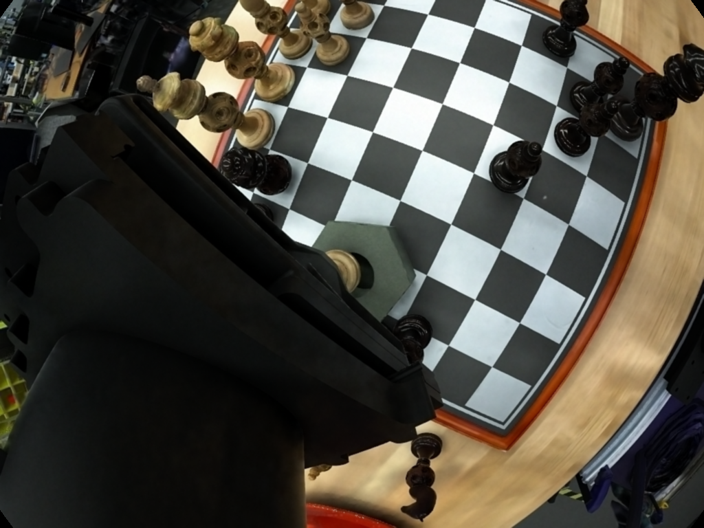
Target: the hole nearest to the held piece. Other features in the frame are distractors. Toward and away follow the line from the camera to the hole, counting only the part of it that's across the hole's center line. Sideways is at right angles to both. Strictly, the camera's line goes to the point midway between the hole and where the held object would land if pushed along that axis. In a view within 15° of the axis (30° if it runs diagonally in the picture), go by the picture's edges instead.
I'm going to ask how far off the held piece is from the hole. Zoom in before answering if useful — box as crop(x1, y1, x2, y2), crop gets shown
crop(310, 220, 420, 330)
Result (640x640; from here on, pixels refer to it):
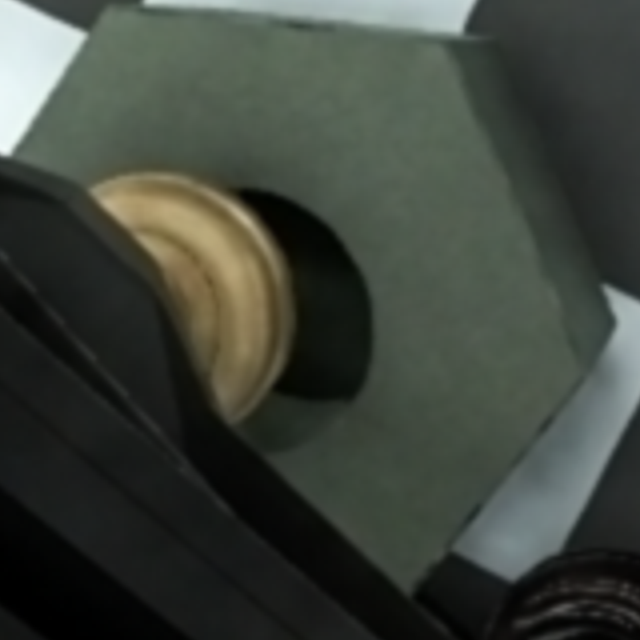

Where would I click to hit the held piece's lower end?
(173, 302)

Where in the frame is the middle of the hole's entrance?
(242, 322)

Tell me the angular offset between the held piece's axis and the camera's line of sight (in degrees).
21

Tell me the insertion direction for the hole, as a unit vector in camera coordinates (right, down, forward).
[0.30, -0.12, 0.95]

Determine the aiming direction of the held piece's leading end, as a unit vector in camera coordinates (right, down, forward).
[0.30, -0.12, 0.95]

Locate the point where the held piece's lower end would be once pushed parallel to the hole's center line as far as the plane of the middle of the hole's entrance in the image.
(187, 295)

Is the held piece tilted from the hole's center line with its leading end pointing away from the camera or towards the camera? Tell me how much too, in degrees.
1° away

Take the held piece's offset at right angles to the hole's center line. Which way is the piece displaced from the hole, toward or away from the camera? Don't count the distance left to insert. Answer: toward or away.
away

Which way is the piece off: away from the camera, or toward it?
away

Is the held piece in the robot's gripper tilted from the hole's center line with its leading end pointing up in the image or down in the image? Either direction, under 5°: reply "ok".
ok
